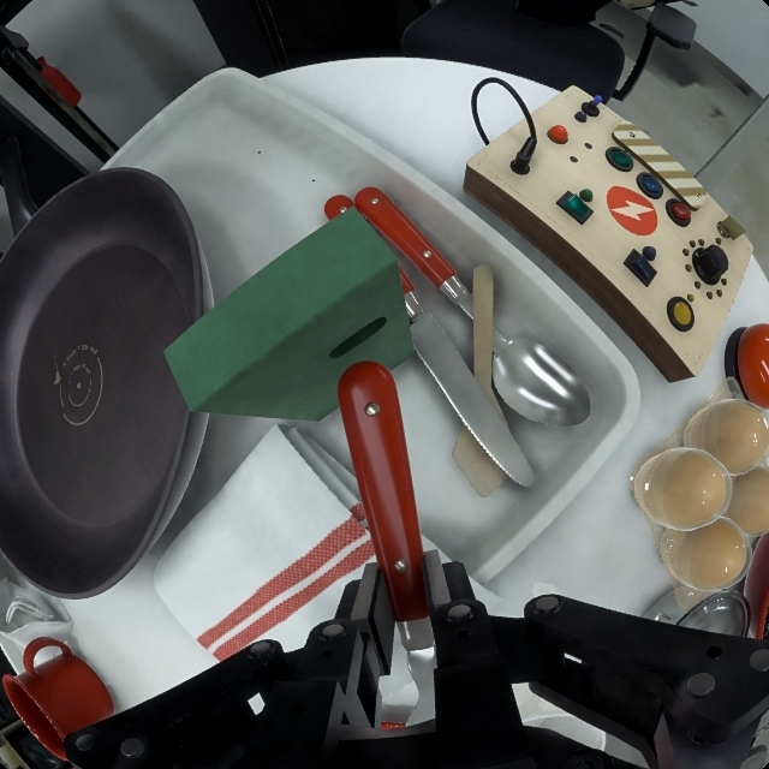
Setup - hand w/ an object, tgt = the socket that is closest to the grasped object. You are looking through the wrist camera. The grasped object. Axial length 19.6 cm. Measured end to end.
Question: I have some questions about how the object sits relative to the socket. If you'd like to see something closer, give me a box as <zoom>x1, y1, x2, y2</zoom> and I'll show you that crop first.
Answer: <zoom>210, 240, 550, 580</zoom>
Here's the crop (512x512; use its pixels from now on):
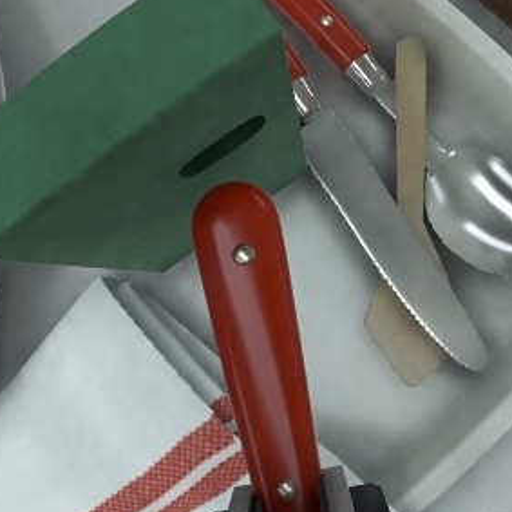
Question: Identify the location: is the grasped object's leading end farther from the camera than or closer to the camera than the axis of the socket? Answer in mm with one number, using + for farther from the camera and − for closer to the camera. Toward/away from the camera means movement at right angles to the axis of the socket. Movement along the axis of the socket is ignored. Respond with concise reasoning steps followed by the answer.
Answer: Leading end at (227, 183), socket at (223, 147)
Gap along the axis ≈ 6.9 mm
Pushed straight in, it lands at (210, 158)
Its miss has a component of 2.1 px farther from the camera
Scale that way ≈ 1.33 px/mm
Offset = 2.1 / 1.33 = 1.6 mm
Answer: 1.6
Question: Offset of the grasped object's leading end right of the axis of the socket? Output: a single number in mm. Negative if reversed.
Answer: -3.7
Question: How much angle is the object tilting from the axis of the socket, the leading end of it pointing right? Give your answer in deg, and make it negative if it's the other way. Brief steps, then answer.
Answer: Leading end at (227, 183)
50 mm back along its center line: (273, 409)
If it were straight, that would be at (358, 373)
The difference has a component of 90.2 px left
At about 4.7 px/mm, that's 90.2 / 4.7 = 19.2 mm
Its rear end leans asin(19.2 / 50) = 23° that way, so its leading end points right
Answer: 23
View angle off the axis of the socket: 73°
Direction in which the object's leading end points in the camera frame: [-0.20, -0.96, 0.19]
